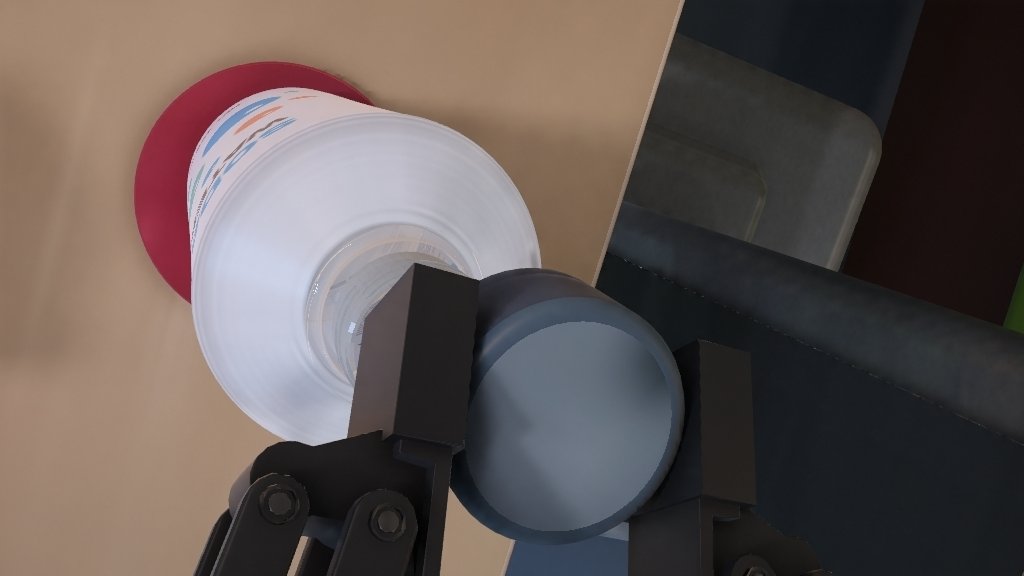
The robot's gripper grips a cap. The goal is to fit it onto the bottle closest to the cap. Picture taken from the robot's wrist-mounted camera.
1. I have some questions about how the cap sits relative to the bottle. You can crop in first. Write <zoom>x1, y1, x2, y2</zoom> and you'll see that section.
<zoom>250, 86, 740, 576</zoom>
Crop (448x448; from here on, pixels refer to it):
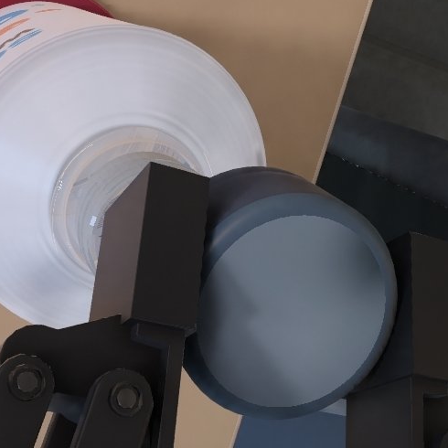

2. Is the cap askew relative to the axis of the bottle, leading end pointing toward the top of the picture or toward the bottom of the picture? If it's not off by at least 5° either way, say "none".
none

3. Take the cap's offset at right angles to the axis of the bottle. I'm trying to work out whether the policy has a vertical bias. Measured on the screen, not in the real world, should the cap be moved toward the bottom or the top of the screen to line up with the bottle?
Bottom

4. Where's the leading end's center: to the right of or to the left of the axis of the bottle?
Right

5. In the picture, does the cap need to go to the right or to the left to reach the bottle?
It needs to go to the left.
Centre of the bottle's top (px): (161, 240)
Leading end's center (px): (249, 270)
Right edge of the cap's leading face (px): (347, 260)
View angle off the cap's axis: 26°
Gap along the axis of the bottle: 25 mm
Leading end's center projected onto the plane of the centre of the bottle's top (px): (201, 224)
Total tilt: 1°
